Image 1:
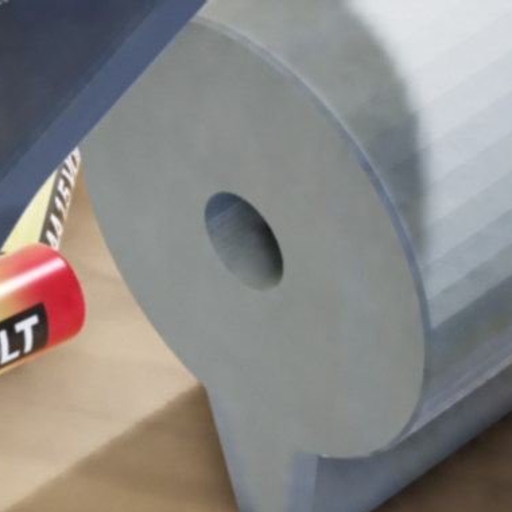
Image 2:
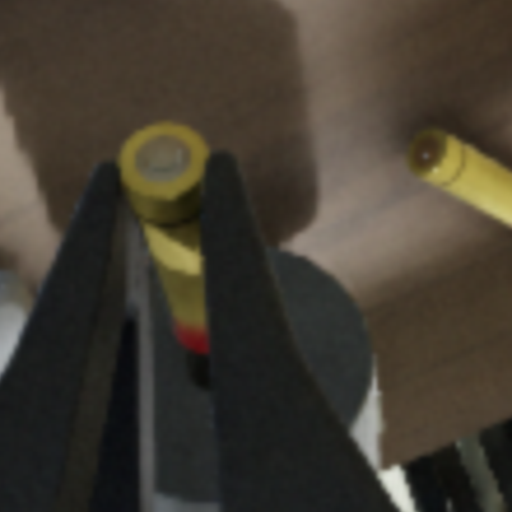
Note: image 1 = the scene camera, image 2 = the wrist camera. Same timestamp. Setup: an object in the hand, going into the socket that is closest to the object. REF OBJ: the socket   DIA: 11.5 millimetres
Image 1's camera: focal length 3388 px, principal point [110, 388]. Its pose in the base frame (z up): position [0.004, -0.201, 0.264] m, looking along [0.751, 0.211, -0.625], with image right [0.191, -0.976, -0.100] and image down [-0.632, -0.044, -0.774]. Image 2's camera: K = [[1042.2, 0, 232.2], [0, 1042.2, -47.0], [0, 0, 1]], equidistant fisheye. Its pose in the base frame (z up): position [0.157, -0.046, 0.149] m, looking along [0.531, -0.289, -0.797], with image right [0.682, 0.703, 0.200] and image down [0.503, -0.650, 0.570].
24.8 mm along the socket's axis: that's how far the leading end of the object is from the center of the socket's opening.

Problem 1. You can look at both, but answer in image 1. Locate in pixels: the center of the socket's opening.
[243, 241]
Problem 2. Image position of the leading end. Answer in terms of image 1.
[53, 289]
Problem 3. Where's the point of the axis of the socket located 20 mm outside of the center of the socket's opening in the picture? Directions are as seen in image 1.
[100, 334]
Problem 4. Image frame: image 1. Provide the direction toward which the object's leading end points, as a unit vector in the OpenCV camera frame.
[0.74, -0.37, 0.56]
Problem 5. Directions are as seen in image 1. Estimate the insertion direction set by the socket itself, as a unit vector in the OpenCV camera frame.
[0.73, -0.48, 0.48]
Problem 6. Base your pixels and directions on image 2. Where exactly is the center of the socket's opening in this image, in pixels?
[218, 361]
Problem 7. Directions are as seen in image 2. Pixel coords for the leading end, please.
[208, 322]
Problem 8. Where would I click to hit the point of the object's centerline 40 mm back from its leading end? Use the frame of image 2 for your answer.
[167, 175]
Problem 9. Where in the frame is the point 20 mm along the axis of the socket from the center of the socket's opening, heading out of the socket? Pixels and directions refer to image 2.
[200, 297]
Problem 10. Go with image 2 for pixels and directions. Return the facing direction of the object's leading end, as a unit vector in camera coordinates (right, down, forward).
[0.10, 0.71, 0.70]
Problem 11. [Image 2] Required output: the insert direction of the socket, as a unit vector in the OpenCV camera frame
[0.13, 0.79, 0.60]
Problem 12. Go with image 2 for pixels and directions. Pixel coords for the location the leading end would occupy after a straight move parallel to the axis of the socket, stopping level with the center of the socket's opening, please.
[230, 401]
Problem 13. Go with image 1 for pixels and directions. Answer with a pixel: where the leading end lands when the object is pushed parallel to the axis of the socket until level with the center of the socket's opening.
[234, 175]
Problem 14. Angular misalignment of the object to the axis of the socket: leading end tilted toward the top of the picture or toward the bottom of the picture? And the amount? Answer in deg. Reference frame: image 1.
down, 5.8 degrees
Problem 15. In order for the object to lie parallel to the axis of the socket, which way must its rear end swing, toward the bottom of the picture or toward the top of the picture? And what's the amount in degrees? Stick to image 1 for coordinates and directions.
down, 5.8 degrees
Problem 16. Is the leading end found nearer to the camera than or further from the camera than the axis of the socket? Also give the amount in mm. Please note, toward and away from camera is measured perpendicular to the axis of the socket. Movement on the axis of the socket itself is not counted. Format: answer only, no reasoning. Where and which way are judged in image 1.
nearer, 5.3 mm
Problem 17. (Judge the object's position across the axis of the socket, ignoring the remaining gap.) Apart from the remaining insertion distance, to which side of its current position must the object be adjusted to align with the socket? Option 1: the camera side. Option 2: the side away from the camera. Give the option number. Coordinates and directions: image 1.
2
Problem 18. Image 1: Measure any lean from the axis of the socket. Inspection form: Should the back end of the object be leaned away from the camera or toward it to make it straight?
The back end should be leaned 5.1° away from the camera.
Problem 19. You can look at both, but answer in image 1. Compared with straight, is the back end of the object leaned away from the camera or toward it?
Toward the camera
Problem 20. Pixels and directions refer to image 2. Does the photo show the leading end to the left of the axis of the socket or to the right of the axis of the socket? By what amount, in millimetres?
right, 0.1 mm
